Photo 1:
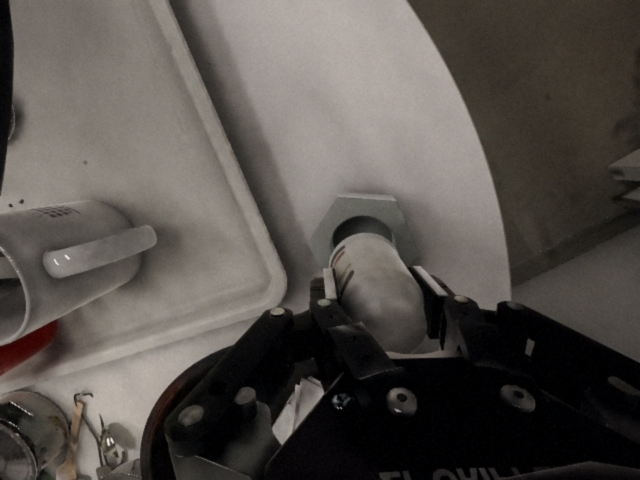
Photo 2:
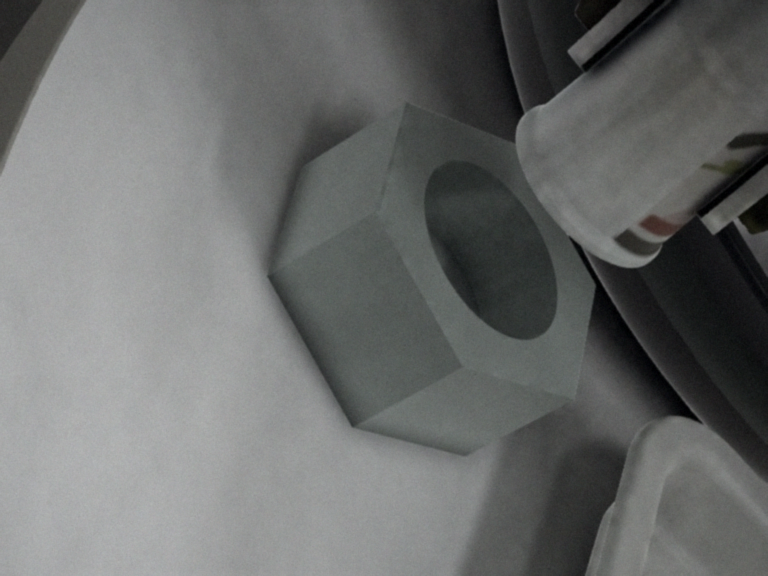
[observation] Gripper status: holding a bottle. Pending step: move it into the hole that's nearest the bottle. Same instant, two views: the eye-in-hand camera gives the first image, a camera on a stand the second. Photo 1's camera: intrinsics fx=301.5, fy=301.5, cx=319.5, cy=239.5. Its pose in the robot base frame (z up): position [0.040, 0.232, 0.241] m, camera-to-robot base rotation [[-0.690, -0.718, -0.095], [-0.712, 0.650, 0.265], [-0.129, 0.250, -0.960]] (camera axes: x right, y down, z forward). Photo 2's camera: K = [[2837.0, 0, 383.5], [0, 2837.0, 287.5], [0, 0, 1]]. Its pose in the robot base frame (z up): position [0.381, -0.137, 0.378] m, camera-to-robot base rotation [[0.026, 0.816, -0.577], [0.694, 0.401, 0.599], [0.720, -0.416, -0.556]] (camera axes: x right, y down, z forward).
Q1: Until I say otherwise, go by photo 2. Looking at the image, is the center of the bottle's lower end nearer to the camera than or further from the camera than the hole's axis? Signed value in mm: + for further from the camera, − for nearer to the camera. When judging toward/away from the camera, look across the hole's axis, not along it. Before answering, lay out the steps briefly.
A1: Photo 2: leading end at [584, 190], hole at [492, 249]
Photo 1: leading end at [364, 266], hole at [362, 247]
Let g be the gap along the axis, d the offset away from photo 2's camera, and s the offset downward in photo 2
s ≈ -1.2 mm
In photo 2 it looks 24.8 mm out along the axis: 0.85 g + 0.52 d = 24.8
In photo 1 it looks 11.3 mm out along the axis: 0.28 g + 0.96 d - 0.09 s = 11.3
Solving: g = 26.8 mm, d = 3.8 mm
Answer: 3.8
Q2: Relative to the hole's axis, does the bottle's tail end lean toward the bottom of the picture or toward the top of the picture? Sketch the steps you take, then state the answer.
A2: Leading end at [584, 190]
50 mm back along its center line: [742, 58]
If it were straight, that would be at [758, 90]
The difference has a component of 36.0 px toward the top of the picture
At about 4.58 px/mm, that's 36.0 / 4.58 = 7.9 mm
Its tail end leans asin(7.9 / 50) = 9° that way, so its leading end points toward the bottom of the picture
Answer: up
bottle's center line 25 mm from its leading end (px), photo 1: [371, 283]
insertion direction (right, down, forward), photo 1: [0.13, -0.25, 0.96]
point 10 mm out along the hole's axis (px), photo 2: [524, 231]
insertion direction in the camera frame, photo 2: [-0.72, 0.42, 0.56]
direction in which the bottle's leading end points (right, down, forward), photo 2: [-0.65, 0.56, 0.51]
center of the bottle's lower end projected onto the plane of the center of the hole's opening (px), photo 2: [497, 240]
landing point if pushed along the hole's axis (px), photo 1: [363, 253]
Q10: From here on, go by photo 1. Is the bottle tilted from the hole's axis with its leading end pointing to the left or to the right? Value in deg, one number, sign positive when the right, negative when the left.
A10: -9
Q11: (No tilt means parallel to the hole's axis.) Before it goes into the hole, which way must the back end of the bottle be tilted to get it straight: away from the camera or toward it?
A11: The back end must be tilted 4° toward the camera.
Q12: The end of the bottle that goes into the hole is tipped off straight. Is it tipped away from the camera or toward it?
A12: toward
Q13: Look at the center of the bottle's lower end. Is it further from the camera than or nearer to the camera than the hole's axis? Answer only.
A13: further
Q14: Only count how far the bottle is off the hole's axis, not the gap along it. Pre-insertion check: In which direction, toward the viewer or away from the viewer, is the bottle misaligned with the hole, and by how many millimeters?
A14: Away from the viewer, 4.2 mm
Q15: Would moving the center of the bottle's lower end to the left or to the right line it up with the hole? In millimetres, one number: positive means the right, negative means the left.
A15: -0.8
